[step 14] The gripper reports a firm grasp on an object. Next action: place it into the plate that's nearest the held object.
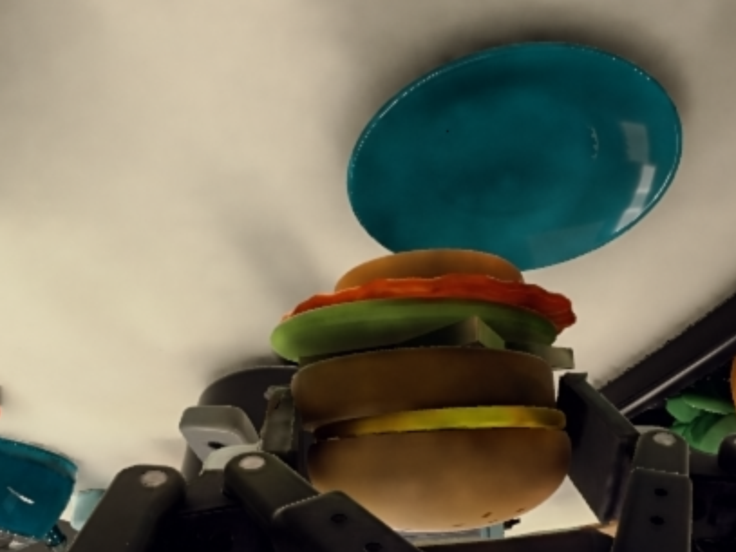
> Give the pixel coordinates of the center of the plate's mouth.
(519, 183)
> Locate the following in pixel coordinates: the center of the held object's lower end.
(428, 279)
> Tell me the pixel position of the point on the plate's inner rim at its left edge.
(360, 210)
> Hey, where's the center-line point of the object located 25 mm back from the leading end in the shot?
(433, 369)
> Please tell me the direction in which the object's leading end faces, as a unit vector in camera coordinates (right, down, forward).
[0.00, -0.95, 0.32]
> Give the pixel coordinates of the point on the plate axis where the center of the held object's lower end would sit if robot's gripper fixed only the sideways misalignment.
(535, 255)
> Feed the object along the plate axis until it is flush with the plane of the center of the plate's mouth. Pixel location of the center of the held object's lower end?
(420, 208)
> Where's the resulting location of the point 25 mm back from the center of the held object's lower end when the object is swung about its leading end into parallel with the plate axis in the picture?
(436, 363)
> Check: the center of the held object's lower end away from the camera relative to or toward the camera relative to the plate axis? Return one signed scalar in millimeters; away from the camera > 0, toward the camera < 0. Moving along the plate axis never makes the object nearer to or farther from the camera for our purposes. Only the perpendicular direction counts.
3.9
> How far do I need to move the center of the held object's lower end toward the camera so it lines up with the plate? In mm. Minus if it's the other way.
3.9
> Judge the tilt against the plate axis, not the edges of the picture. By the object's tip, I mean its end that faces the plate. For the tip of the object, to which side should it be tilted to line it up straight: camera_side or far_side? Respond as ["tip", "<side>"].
["tip", "far_side"]
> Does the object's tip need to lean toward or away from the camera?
It needs to lean away from the camera.
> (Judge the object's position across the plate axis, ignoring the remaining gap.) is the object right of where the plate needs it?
no
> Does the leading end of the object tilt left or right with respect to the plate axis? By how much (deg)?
3° right
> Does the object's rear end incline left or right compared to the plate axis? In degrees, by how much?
3° left
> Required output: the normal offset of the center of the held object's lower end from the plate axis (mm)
29.9
